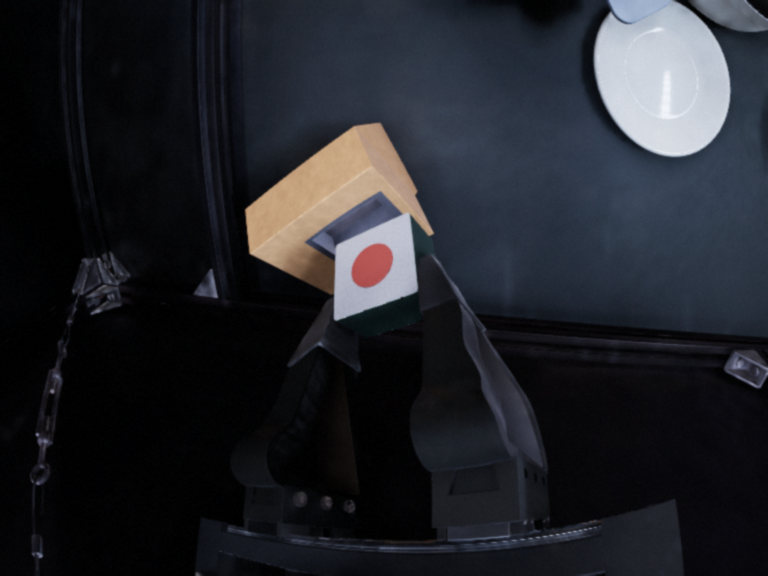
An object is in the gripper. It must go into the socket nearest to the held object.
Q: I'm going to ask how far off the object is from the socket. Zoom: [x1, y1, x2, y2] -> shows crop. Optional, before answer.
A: [250, 110, 520, 380]
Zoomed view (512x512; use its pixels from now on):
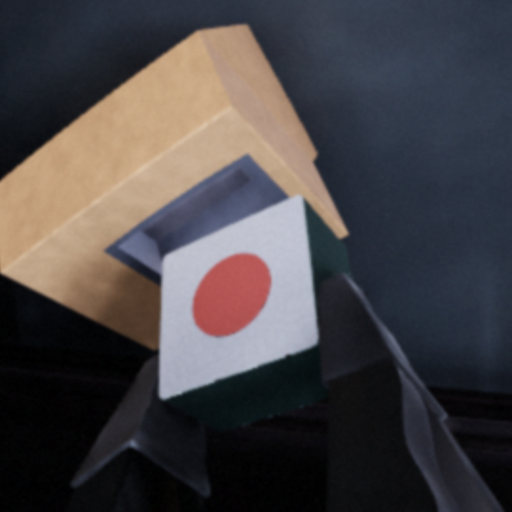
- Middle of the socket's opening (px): (200, 225)
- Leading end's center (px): (254, 249)
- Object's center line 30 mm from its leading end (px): (261, 367)
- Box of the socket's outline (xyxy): [116, 163, 282, 279]
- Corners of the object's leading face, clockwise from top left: (162, 256), (302, 192), (346, 243), (213, 297)
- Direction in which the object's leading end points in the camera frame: [-0.05, -0.85, 0.52]
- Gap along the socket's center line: 19.0 mm
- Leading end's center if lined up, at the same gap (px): (220, 286)
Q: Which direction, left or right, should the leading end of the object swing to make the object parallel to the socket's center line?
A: Left
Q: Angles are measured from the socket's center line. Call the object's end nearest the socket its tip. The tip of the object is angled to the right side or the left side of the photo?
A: It is angled to the right side.
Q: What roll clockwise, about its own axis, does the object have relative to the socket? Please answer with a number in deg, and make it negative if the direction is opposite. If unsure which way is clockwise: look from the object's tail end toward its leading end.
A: -1.6
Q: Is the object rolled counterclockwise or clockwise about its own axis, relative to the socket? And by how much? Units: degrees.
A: Counterclockwise, 1.6°
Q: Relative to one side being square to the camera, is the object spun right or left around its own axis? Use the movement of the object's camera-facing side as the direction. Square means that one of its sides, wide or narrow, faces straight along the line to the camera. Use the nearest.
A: Left
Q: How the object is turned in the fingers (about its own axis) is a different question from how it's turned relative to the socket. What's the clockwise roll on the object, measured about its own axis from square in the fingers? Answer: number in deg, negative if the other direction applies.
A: +0.4
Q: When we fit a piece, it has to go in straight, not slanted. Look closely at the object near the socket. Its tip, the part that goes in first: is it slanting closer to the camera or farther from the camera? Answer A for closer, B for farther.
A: B
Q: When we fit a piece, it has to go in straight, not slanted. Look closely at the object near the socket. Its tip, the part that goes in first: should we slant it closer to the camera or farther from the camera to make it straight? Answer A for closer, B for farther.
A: A
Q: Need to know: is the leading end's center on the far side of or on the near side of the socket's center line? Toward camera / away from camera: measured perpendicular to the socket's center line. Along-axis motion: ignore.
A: Near side
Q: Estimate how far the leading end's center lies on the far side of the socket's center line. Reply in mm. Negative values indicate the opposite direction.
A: -9.3
